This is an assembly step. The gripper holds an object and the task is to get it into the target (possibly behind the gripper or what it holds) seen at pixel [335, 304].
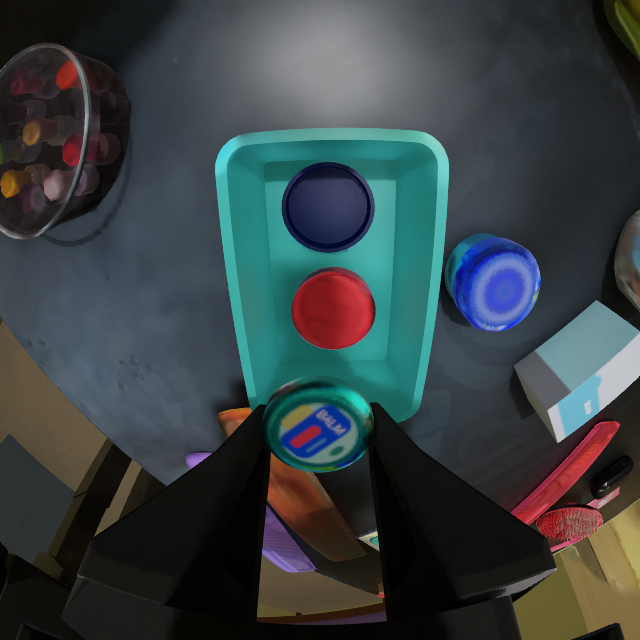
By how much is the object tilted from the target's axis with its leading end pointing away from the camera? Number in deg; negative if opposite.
9

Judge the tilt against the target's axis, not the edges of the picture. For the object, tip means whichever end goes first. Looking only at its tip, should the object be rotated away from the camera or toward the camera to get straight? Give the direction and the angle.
Toward the camera, 9°

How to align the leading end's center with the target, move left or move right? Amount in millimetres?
Right, 6.5 mm

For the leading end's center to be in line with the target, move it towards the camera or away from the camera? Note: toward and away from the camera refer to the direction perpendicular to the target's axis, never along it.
Towards

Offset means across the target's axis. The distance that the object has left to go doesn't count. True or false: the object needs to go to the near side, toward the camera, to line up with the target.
True

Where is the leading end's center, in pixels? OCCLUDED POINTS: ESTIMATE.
[318, 423]

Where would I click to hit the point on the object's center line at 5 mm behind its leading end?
[318, 432]

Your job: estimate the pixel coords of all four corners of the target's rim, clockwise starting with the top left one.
[224, 147], [438, 144], [409, 416], [261, 420]

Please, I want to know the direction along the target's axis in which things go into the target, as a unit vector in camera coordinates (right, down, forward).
[0.00, -0.45, 0.89]

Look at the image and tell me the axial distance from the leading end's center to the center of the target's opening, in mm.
17.4 mm

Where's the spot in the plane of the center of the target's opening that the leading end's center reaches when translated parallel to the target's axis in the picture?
[318, 390]

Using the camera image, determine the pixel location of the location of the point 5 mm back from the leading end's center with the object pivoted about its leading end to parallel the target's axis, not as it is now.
[318, 434]

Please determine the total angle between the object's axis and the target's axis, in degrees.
9 degrees
